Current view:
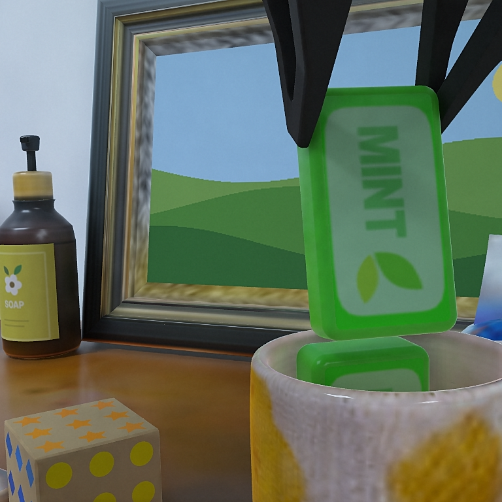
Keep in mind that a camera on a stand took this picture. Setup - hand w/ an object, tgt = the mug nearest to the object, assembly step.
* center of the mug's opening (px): [384, 352]
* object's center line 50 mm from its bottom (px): [371, 193]
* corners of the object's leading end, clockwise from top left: [315, 338], [429, 329], [455, 332], [331, 342]
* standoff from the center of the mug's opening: 6.3 mm
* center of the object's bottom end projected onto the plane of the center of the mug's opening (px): [383, 352]
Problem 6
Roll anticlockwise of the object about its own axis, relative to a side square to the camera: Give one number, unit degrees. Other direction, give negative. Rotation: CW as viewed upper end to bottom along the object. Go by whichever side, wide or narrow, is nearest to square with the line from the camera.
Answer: 19.4
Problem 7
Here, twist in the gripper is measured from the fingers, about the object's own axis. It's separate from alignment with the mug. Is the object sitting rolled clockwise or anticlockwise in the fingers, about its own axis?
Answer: clockwise
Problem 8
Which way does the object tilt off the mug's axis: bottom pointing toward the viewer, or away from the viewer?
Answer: toward
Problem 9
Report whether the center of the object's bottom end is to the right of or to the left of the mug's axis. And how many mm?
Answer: left, 0.4 mm
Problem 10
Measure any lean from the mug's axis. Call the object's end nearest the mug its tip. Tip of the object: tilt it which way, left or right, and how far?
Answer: 4.3° to the left
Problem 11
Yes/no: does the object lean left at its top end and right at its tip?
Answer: yes
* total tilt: 9.7 degrees
